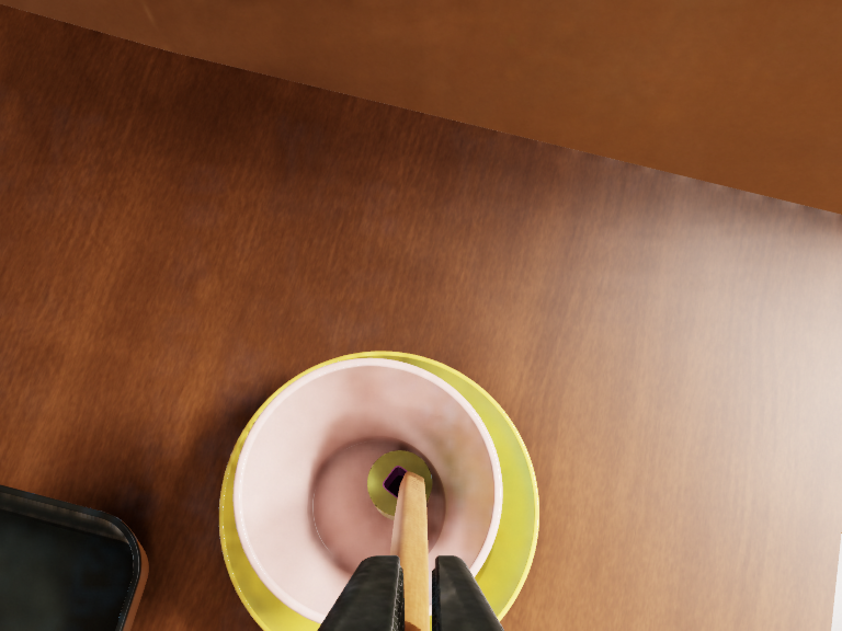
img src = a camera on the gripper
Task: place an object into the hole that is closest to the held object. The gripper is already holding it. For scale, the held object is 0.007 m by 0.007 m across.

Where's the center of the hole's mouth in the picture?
(399, 482)
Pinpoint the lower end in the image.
(411, 483)
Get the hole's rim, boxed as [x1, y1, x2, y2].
[381, 464, 417, 501]
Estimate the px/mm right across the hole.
3.0
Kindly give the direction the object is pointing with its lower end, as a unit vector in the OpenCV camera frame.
[-0.01, 0.09, 1.00]
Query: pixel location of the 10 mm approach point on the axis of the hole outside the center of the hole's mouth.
(399, 480)
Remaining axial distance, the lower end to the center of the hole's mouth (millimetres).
Can't tell exactly from nearly end-on: about 0 to 6 mm. A side view would help.
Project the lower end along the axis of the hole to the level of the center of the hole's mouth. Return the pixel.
(411, 483)
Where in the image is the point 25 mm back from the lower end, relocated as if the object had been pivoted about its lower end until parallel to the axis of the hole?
(411, 475)
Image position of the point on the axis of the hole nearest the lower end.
(399, 482)
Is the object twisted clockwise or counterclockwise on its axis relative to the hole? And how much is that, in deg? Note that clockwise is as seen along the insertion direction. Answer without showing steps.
14° counterclockwise
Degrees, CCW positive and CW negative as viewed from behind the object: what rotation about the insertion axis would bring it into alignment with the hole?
-14°
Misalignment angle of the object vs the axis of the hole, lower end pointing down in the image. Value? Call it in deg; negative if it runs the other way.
-11
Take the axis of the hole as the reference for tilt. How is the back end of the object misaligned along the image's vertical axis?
Tilted down
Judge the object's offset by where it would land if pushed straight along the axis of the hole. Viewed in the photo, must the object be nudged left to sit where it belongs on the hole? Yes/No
Yes
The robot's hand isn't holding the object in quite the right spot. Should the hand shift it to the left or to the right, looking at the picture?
It should shift it to the left.
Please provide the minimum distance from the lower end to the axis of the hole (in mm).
4.2
